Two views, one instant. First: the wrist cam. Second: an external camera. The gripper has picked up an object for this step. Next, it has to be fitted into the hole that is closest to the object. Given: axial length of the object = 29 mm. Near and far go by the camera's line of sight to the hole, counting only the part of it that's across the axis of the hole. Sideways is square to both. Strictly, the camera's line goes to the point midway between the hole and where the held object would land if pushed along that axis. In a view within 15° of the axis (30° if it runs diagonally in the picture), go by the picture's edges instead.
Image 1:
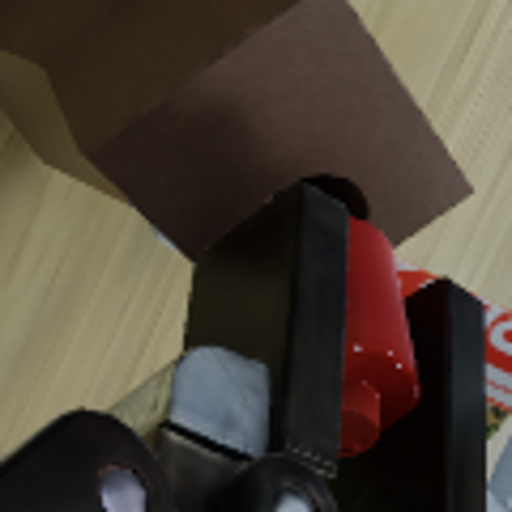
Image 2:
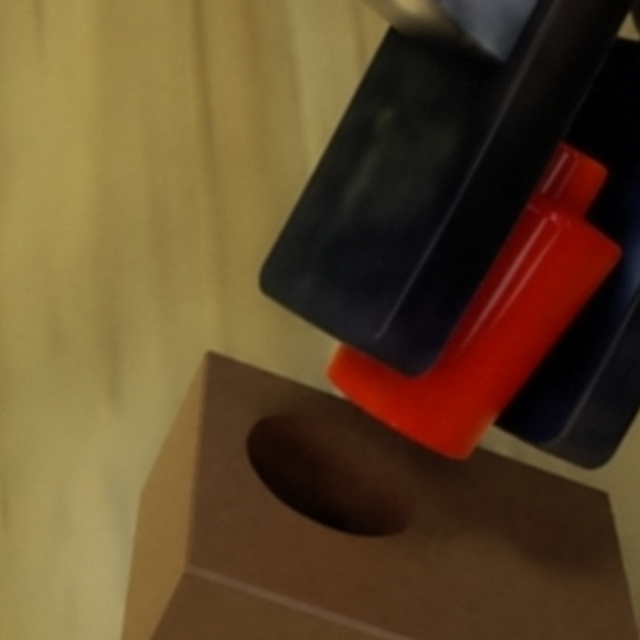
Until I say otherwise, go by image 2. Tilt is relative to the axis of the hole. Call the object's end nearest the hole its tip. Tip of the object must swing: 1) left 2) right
2
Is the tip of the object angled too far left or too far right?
Too far left
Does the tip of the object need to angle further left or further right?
Further right
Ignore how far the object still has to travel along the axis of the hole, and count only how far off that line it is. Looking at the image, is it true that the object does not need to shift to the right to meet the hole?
Yes
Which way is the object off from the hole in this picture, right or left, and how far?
Right, 2.6 mm
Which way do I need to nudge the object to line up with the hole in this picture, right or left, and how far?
Left, 2.6 mm
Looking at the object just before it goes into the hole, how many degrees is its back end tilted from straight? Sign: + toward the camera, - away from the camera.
-20°
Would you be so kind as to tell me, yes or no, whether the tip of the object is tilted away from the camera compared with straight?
No
